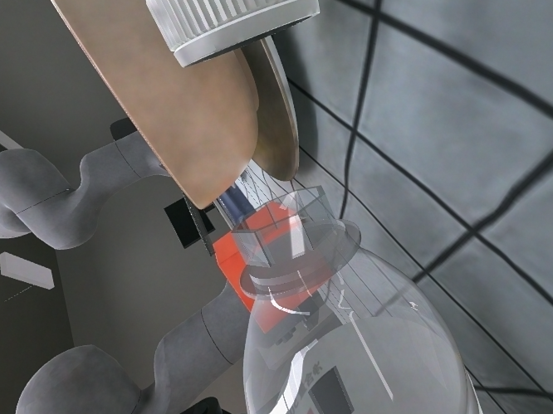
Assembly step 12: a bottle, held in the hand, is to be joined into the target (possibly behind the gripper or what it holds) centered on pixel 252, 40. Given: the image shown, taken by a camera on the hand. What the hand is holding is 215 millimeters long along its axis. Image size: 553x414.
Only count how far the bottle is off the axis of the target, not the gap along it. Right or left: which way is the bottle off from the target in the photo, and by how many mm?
Left, 10 mm
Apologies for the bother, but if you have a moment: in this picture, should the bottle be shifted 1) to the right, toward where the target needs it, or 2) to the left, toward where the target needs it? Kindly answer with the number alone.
1
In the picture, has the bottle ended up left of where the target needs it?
Yes
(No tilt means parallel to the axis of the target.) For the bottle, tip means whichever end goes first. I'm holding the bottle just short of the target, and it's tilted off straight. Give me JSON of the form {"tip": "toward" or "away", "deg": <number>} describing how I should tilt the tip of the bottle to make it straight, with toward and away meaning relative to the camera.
{"tip": "toward", "deg": 16}
